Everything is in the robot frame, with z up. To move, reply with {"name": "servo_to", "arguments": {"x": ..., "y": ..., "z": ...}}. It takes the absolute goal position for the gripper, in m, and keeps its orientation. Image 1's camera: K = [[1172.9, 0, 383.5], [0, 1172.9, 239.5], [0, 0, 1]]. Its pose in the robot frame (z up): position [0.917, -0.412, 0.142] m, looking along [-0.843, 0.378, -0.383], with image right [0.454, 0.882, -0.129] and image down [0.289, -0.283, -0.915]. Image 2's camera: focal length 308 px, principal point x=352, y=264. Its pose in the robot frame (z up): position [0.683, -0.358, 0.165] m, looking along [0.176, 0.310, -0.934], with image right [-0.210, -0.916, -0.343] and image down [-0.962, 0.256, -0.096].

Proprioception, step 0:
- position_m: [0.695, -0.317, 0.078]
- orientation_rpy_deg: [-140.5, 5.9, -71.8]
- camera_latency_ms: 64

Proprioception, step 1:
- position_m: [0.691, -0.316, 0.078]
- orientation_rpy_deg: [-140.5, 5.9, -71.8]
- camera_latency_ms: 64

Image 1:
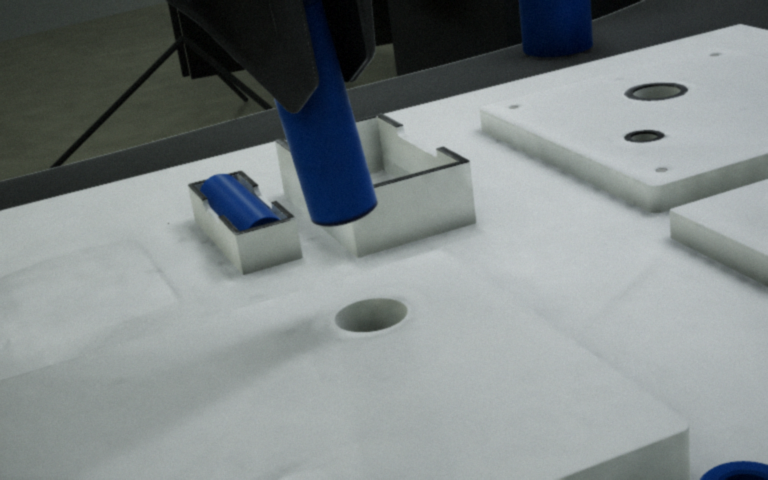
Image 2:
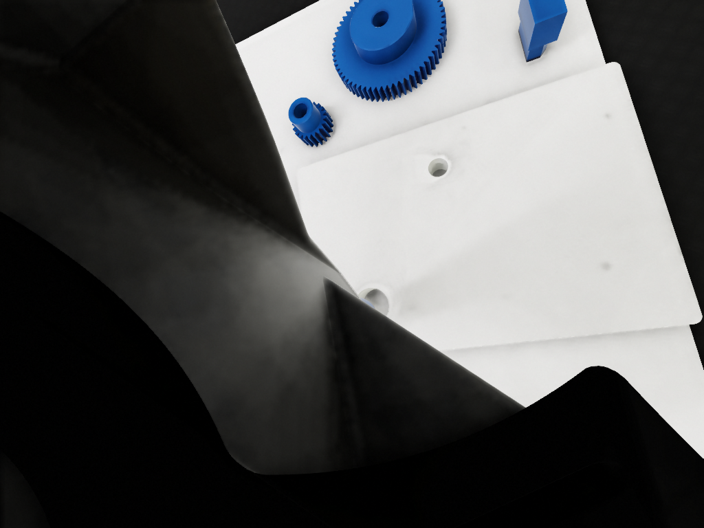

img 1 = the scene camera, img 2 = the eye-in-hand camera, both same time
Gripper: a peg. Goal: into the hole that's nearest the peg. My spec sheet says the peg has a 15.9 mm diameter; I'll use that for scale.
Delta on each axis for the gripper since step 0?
[-0.004, 0.001, 0.000]
